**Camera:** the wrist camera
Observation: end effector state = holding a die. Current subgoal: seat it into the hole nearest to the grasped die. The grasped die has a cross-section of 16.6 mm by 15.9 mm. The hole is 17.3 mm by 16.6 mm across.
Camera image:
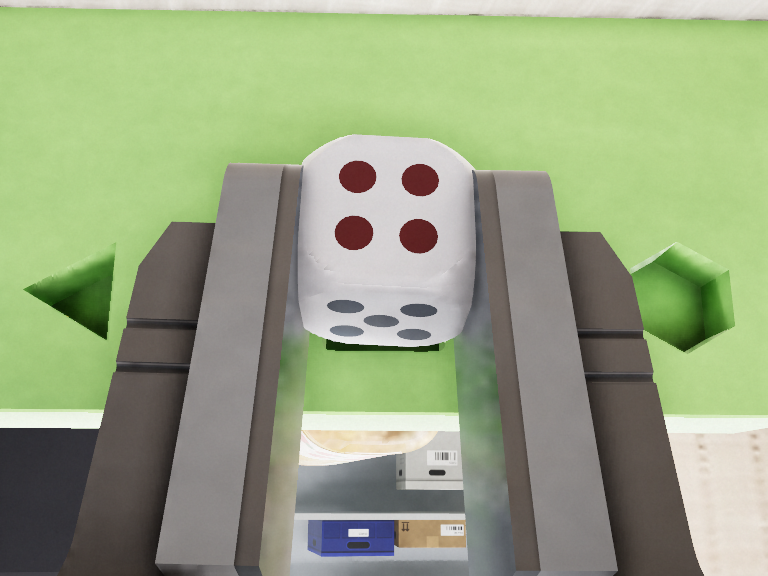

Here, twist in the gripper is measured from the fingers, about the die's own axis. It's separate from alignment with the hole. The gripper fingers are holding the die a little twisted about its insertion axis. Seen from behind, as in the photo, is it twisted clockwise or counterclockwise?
Clockwise

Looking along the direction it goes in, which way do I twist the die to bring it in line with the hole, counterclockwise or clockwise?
Twist it 2.4° counterclockwise.

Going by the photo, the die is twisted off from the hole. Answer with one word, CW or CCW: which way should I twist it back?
CCW

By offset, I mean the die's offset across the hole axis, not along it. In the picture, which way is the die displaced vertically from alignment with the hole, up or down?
Down

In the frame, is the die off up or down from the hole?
down

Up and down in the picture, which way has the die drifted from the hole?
Down

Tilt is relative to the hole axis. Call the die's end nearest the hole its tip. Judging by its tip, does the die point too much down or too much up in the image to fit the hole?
down

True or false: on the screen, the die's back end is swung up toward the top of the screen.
True

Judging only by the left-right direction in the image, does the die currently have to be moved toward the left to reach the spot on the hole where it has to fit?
No
